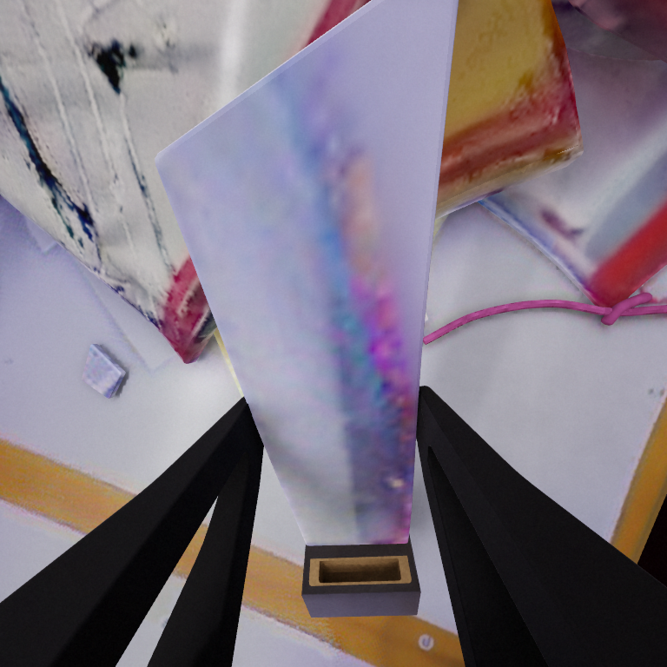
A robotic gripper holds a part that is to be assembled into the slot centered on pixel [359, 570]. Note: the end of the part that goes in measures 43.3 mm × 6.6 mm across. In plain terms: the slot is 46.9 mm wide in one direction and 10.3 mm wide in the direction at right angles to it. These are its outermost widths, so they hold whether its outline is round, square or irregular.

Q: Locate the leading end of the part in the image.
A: [356, 536]
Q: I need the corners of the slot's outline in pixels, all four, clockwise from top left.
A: [319, 561], [398, 558], [401, 580], [318, 583]
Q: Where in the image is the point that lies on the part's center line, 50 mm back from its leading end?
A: [349, 464]
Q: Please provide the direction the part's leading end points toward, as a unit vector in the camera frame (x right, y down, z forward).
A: [0.09, 0.85, 0.52]
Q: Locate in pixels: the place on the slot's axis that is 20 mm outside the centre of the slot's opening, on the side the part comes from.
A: [357, 555]
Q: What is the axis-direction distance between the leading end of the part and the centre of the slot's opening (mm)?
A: 67.3 mm
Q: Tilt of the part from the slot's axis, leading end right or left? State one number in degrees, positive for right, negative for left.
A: -1
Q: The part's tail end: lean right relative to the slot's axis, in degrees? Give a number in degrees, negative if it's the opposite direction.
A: 1
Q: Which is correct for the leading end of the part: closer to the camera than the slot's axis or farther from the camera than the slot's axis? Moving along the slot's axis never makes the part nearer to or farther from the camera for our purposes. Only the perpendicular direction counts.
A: closer
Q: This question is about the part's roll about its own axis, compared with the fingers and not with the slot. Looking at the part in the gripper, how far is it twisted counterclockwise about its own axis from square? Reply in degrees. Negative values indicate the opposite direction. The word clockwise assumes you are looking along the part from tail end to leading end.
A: 0
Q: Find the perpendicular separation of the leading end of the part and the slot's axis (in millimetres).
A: 11.1 mm
